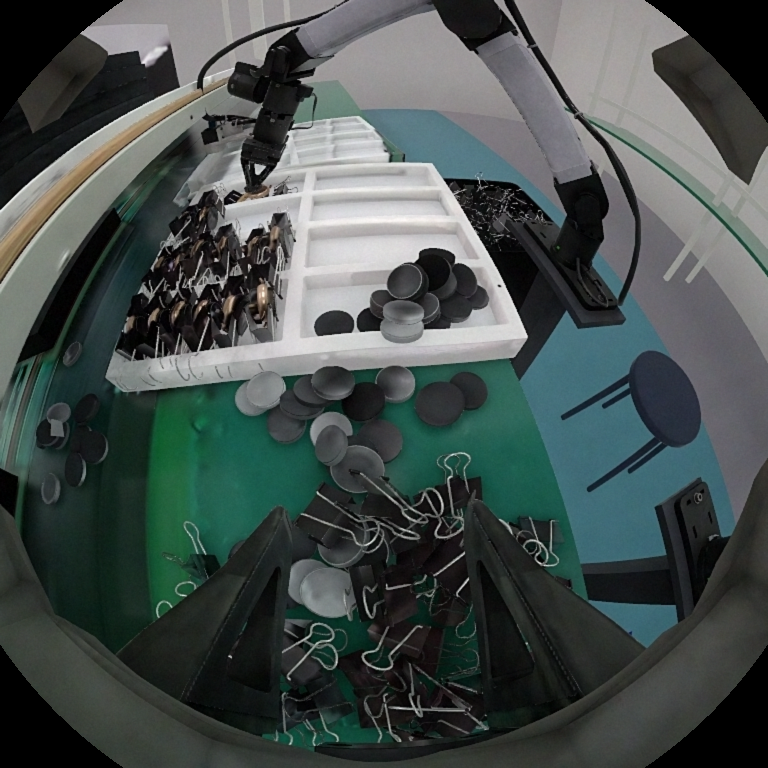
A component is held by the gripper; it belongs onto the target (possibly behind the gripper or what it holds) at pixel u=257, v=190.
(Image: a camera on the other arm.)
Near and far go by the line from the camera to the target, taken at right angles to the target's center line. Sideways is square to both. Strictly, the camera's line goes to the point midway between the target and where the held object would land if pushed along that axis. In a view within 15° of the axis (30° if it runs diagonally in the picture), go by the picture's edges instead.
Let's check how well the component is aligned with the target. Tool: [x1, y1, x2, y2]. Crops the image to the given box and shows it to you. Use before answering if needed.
[190, 130, 290, 230]
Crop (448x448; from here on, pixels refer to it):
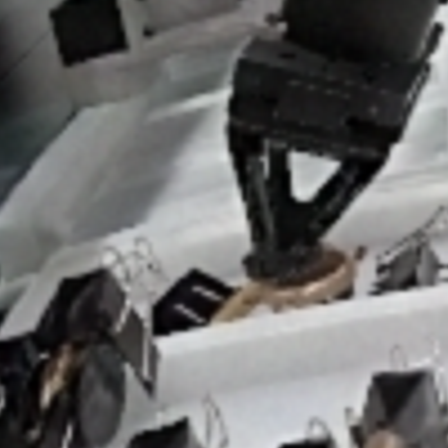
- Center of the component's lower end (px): (286, 264)
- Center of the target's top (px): (304, 269)
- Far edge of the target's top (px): (300, 253)
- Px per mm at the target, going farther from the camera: 0.9
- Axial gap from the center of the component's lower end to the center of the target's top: 2.0 mm
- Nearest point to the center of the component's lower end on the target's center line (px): (303, 265)
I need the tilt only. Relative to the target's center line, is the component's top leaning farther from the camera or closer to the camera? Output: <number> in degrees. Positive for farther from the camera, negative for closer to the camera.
0
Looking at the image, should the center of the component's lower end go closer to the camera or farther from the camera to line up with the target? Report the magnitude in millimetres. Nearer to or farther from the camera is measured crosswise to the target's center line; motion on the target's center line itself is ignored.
Unclear from this view: somewhere between 16.0 mm closer and 6.0 mm farther. A closer look or another angle would help.
